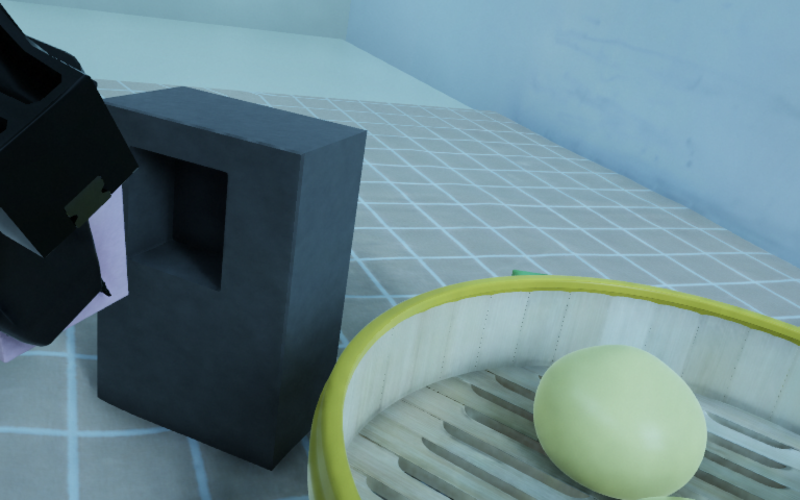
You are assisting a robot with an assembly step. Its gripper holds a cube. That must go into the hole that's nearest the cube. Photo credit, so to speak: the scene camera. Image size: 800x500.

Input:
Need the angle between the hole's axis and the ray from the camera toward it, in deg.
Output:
42°
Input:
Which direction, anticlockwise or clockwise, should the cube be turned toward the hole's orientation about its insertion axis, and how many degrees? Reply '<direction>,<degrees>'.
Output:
anticlockwise,4
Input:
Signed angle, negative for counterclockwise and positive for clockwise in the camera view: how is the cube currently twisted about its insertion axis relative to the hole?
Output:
4°
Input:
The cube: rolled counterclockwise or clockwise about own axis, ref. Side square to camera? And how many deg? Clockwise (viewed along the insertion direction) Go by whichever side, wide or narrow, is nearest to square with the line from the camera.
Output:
clockwise, 35°
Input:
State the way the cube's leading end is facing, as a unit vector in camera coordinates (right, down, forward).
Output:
[0.50, -0.38, 0.78]
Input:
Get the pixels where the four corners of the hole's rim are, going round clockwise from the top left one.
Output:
(129, 145), (228, 172), (220, 291), (127, 260)
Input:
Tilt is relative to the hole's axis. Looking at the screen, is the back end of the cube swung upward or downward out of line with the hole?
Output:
downward
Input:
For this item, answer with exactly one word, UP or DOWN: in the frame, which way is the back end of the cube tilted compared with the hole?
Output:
DOWN
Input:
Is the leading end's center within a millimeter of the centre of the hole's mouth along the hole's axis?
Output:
no
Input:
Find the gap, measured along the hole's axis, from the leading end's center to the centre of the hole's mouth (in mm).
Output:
36.0 mm
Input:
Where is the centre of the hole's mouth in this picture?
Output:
(175, 219)
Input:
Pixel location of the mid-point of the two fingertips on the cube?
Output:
(21, 276)
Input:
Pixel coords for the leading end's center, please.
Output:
(80, 213)
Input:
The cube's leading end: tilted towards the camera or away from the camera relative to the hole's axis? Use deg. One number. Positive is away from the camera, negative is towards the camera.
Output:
-10
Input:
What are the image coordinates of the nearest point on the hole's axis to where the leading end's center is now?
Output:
(93, 251)
